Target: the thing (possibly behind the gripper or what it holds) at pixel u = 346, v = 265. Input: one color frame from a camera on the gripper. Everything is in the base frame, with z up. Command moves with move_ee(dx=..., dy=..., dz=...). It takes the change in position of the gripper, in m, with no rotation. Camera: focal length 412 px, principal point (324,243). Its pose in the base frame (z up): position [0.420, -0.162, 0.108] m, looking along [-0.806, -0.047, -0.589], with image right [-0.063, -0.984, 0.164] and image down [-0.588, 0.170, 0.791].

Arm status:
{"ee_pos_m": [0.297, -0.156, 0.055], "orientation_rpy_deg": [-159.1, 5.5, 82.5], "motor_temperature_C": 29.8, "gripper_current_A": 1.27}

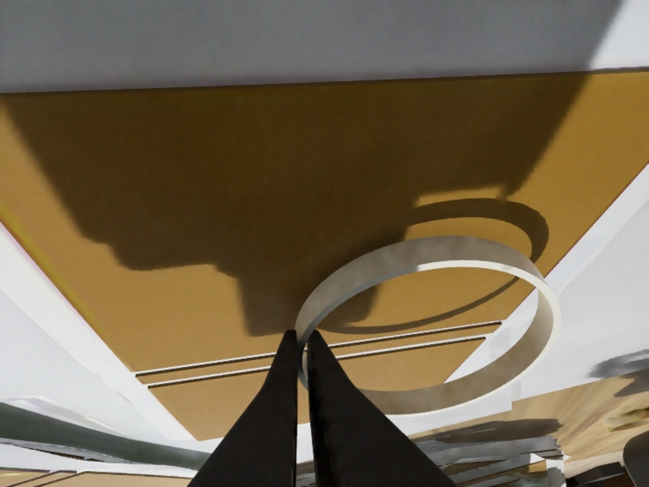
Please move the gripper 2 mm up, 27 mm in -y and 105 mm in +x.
move_ee(dx=0.105, dy=-0.027, dz=0.002)

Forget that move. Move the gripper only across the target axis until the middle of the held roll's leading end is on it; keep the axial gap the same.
move_ee(dx=0.025, dy=0.021, dz=0.000)

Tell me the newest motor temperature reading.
29.8 C
